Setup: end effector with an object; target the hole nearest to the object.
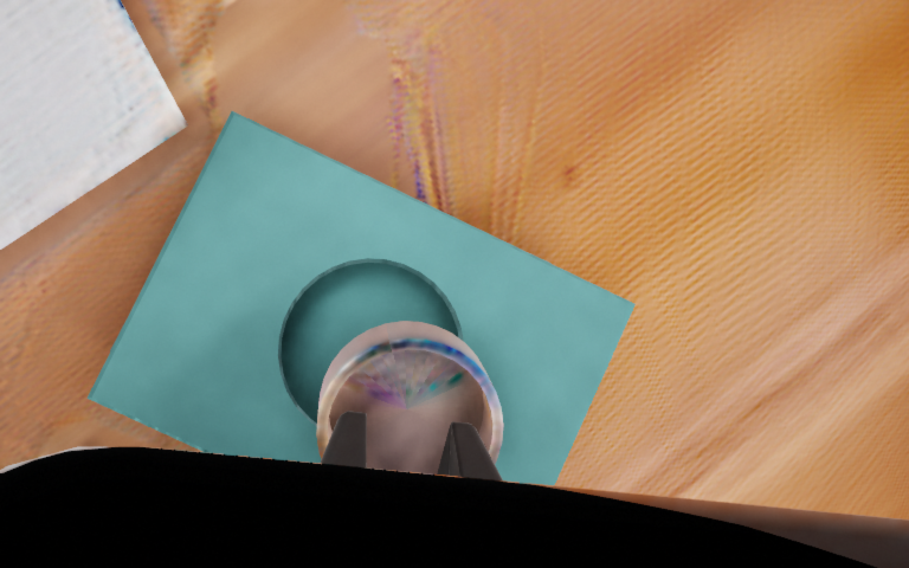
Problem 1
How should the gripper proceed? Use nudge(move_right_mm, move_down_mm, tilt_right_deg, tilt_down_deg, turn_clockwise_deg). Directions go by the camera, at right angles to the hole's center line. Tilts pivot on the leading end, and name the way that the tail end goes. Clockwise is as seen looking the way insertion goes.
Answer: nudge(-5.0, -8.7, 0, -14, 0)
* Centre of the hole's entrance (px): (371, 350)
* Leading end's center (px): (406, 405)
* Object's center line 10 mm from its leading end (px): (409, 425)
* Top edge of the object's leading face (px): (407, 320)
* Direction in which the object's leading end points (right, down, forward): [-0.10, -0.17, 0.98]
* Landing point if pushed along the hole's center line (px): (400, 401)
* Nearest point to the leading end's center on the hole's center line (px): (373, 349)
